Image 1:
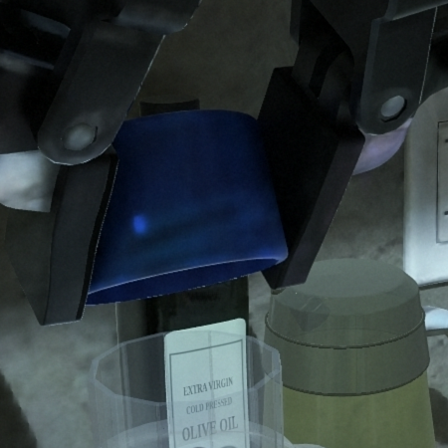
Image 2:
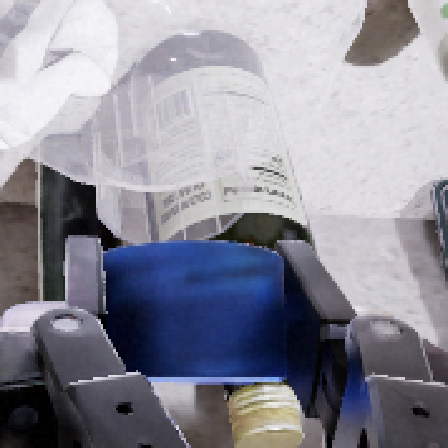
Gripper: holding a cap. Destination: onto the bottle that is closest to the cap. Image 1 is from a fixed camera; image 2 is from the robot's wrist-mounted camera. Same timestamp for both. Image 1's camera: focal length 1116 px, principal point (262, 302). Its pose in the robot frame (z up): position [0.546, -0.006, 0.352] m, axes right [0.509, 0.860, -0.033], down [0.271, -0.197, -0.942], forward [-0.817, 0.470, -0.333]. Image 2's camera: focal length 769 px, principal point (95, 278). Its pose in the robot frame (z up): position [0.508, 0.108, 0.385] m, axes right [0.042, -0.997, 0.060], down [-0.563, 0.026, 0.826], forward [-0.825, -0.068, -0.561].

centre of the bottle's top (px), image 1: (185, 364)
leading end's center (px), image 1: (176, 282)
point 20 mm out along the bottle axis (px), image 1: (178, 262)
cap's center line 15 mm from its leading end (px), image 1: (159, 202)
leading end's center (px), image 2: (185, 259)
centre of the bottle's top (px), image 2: (174, 201)
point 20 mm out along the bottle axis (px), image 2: (185, 272)
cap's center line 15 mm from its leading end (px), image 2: (186, 327)
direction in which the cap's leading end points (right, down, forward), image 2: [0.01, -0.99, 0.16]
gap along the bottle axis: 16.1 mm
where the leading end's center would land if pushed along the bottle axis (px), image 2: (176, 202)
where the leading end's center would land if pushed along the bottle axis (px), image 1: (181, 364)
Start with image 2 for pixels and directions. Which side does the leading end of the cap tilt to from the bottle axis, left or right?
right
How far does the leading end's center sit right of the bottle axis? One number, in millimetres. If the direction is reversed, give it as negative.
0.4
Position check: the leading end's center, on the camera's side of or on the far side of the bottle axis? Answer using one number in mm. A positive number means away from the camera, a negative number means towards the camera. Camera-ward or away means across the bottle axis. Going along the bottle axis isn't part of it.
0.6
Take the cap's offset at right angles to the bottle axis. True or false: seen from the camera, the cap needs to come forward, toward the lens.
True
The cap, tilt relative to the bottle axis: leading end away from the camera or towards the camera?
towards
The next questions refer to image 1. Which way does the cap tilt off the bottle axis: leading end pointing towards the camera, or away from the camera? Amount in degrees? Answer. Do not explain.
24° towards
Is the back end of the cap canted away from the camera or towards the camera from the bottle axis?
away
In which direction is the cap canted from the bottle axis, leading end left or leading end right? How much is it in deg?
8° right
